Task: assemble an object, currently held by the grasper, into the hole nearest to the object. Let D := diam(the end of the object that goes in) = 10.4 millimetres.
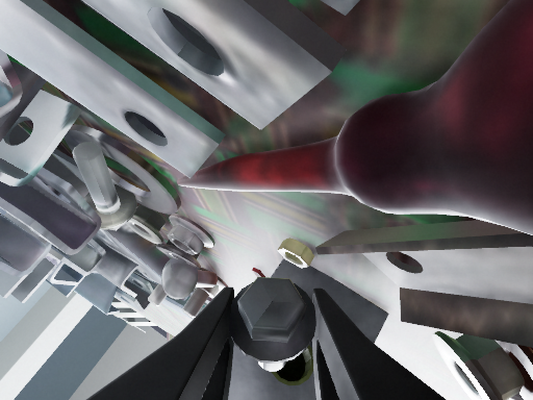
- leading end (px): (272, 356)
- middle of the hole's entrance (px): (291, 359)
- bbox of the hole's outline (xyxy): [272, 339, 311, 381]
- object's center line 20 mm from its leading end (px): (272, 329)
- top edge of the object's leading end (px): (272, 341)
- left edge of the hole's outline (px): (272, 359)
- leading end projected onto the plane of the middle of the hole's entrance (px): (272, 359)
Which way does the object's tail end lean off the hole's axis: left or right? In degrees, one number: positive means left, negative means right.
1
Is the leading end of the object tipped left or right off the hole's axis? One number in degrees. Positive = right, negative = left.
1
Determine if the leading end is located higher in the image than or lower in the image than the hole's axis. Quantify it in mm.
0 mm
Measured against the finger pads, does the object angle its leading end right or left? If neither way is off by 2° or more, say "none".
none
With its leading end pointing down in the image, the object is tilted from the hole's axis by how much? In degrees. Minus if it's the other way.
17
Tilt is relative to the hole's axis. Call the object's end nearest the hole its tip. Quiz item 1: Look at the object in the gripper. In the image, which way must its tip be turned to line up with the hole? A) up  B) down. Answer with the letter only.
A
